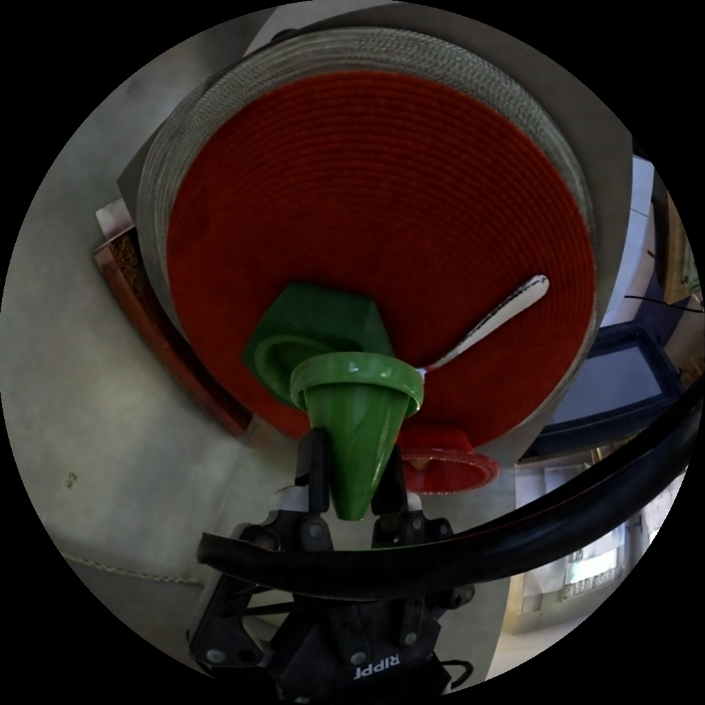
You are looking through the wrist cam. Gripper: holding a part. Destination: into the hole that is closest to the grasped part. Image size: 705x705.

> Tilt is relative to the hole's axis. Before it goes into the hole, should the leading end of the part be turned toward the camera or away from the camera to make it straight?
away
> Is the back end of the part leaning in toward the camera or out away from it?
away
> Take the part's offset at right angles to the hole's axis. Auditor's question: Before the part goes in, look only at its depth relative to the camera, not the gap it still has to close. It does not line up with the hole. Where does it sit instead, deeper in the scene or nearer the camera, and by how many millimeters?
Nearer the camera, 31.4 mm
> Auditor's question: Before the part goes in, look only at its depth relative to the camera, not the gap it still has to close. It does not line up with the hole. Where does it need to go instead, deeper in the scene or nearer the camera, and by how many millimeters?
Deeper in the scene, 31.4 mm
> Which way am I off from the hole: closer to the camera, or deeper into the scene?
Closer to the camera.
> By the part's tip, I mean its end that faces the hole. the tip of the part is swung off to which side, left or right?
left
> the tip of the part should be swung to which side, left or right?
right
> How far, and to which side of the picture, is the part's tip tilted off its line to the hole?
13° to the left
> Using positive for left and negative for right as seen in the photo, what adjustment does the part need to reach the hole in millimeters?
+27.8 mm
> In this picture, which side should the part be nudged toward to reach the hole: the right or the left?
It should be nudged toward the left.
